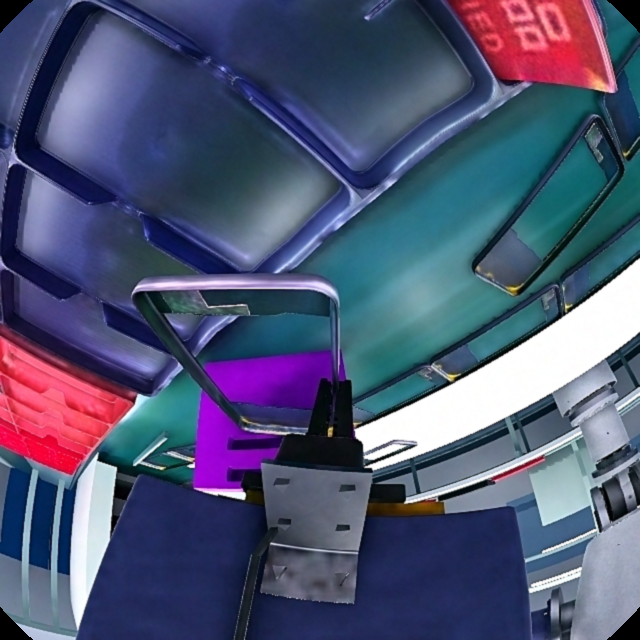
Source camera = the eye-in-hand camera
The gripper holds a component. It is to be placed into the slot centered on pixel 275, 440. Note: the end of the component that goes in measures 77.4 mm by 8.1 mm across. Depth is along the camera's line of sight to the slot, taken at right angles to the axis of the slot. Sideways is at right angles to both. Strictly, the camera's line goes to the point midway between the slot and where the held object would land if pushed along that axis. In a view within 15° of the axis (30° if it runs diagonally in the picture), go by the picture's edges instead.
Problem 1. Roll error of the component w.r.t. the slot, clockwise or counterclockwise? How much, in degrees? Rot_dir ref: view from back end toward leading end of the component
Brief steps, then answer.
Across its leading end, its midline runs from [248, 427] to [332, 433]
Matched to the slot, that would run from [247, 434] to [332, 426]
So it's rolled about 10° clockwise
=> 10 degrees clockwise

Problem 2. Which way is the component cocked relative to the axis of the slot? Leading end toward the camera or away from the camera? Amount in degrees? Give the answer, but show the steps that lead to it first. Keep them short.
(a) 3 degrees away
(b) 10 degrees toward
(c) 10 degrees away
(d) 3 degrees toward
Leading end at [289, 431]
50 mm back along its center line: [278, 410]
If it were straight, that would be at [277, 405]
The difference has a component of 4.0 px toward the camera
At about 1.38 px/mm, that's 4.0 / 1.38 = 2.9 mm
Its back end leans asin(2.9 / 50) = 3° that way, so its leading end points away from the camera
=> a
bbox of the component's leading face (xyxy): [248, 423, 332, 438]
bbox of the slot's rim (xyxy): [227, 429, 326, 450]
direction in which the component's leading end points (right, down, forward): [0.05, 0.60, 0.79]
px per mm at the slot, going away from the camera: 1.1
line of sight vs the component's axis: 18 degrees
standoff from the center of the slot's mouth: 5.1 mm
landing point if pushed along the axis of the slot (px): [290, 433]
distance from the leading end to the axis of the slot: 13.3 mm
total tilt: 4 degrees
